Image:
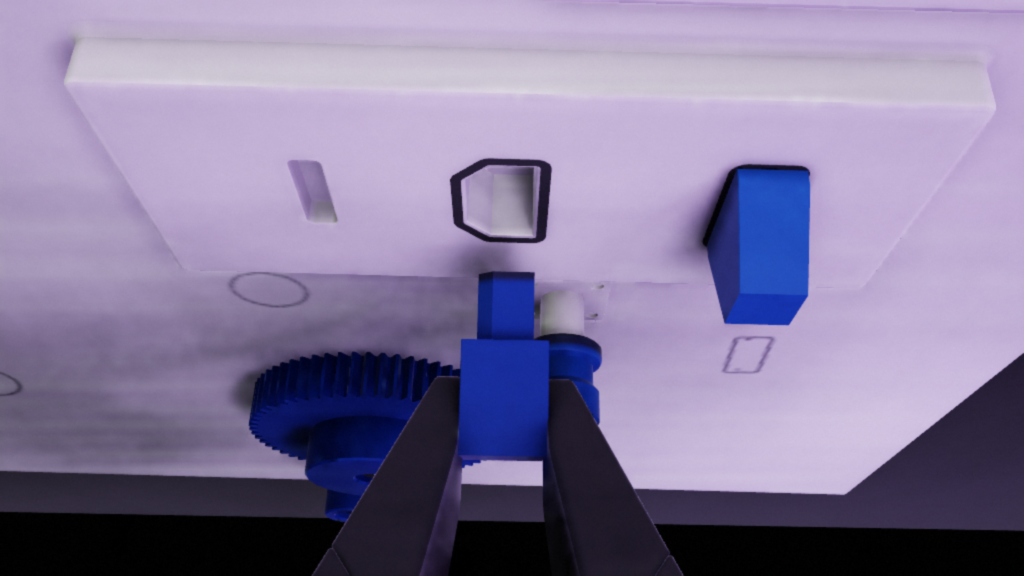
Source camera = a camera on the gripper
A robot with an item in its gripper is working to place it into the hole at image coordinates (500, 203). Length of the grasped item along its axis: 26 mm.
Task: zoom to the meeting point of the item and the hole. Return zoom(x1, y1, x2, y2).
zoom(300, 50, 710, 460)
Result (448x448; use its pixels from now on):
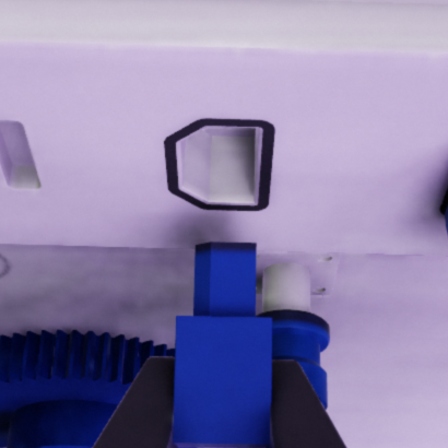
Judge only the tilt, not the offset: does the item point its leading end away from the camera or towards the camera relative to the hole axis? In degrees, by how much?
15 deg towards
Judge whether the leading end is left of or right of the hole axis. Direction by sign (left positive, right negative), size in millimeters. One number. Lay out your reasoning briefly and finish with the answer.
Leading end at [225, 255], hole at [218, 167]
Gap along the axis ≈ 8.4 mm
Pushed straight in, it lands at [226, 203]
Its miss has a component of 9.3 px right
Scale that way ≈ 7.23 px/mm
Offset = 9.3 / 7.23 = 1.3 mm
=> -1.3
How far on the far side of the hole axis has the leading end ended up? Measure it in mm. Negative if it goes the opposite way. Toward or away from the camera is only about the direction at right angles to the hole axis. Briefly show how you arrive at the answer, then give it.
Leading end at [225, 255], hole at [218, 167]
Gap along the axis ≈ 8.4 mm
Pushed straight in, it lands at [226, 203]
Its miss has a component of 35.9 px away from the camera
Scale that way ≈ 3.77 px/mm
Offset = 35.9 / 3.77 = 9.5 mm
=> 9.5
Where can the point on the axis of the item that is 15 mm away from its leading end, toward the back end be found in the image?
[222, 363]
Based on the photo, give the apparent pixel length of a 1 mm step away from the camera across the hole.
4.0
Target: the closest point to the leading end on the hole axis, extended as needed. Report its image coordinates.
[216, 221]
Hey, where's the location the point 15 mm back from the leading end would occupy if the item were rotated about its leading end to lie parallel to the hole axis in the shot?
[221, 356]
